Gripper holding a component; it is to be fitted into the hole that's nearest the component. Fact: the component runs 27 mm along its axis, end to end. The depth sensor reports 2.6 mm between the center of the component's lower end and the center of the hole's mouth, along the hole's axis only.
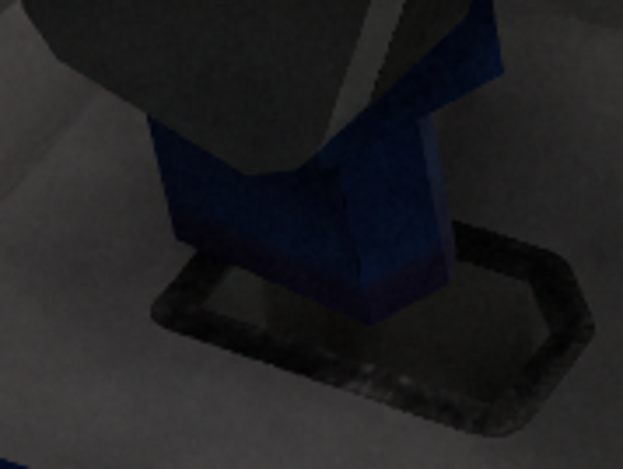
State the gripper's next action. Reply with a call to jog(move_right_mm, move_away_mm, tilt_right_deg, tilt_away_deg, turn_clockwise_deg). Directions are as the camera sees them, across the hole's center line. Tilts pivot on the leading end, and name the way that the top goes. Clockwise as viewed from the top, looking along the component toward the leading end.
jog(2.9, -1.6, 4, -14, 0)
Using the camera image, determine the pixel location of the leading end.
[327, 252]
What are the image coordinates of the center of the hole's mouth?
[386, 299]
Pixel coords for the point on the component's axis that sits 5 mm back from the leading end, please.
[310, 172]
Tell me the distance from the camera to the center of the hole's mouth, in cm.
23.6 cm
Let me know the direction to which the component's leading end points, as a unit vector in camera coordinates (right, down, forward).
[0.24, 0.82, 0.53]
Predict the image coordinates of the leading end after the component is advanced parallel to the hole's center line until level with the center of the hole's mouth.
[331, 286]
